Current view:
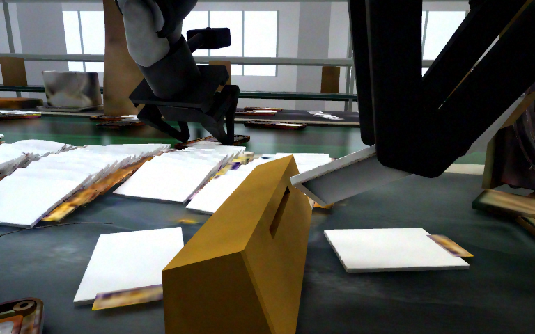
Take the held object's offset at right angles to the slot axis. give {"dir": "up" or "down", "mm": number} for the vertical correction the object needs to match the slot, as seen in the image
{"dir": "down", "mm": 1.8}
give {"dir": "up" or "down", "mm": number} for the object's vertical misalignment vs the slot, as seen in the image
{"dir": "up", "mm": 1.8}
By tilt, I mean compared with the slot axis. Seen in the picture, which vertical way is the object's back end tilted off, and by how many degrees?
Up, 6°
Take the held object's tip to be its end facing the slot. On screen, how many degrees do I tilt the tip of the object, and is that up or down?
6°, up
